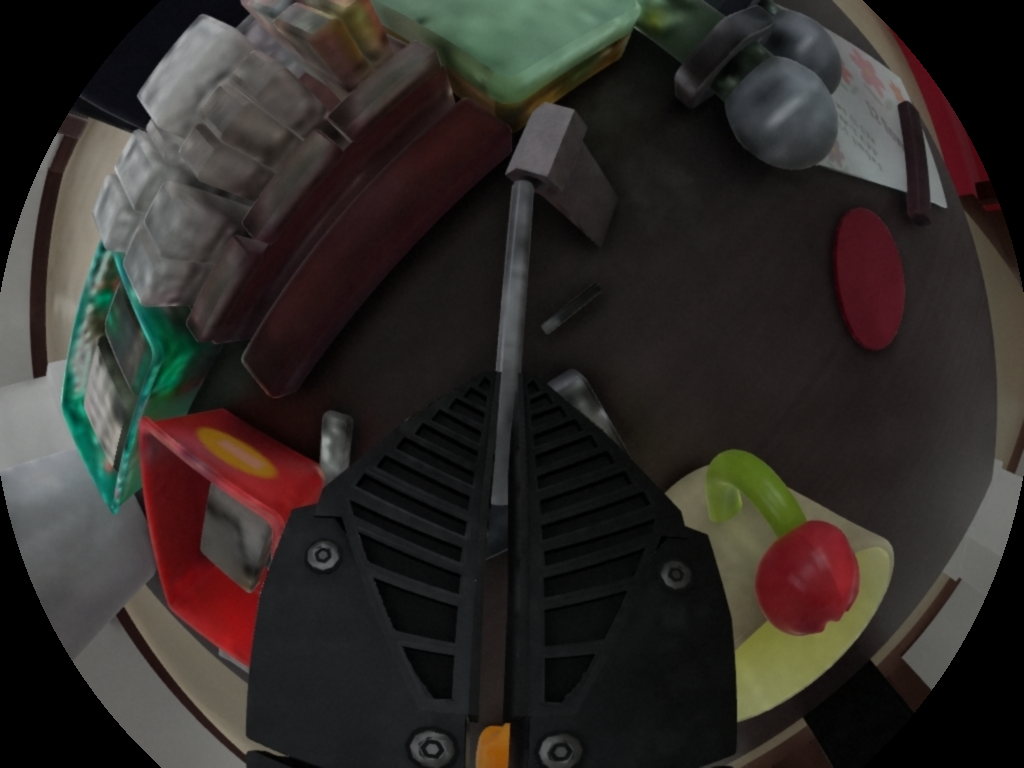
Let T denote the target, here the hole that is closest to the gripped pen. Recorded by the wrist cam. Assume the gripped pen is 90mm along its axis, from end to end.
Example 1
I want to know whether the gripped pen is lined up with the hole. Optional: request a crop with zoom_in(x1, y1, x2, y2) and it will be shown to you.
zoom_in(440, 160, 570, 290)
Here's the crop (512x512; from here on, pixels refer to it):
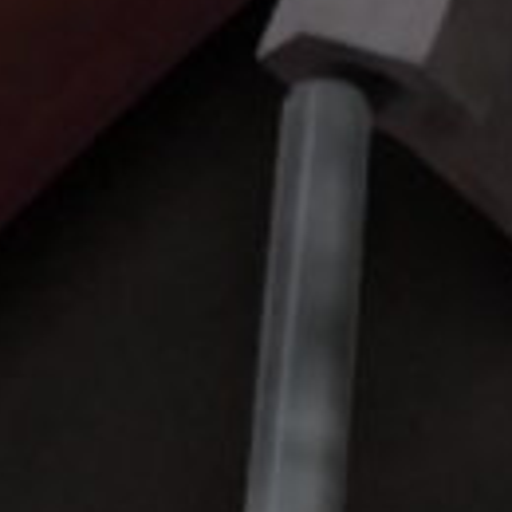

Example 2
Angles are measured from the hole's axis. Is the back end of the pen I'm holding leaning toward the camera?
Yes.

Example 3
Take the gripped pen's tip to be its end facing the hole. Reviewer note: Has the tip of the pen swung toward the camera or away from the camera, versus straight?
The tip has swung 15° away from the camera.

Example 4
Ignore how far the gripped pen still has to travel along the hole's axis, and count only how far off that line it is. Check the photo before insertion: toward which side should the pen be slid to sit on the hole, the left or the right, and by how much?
The right, 2.6 mm

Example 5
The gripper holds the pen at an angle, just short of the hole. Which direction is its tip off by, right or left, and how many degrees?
Left, 14 degrees

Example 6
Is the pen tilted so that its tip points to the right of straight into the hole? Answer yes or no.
no

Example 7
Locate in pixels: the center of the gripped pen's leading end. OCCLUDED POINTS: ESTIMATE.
[327, 98]

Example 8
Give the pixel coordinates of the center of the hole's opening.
[367, 90]

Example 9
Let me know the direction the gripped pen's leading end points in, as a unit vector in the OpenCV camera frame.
[0.08, -1.00, 0.04]

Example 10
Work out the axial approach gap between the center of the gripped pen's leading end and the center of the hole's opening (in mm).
1.8

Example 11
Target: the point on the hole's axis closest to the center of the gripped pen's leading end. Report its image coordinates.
[360, 109]

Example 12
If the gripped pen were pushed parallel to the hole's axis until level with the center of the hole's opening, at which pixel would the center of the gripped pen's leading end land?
[335, 78]
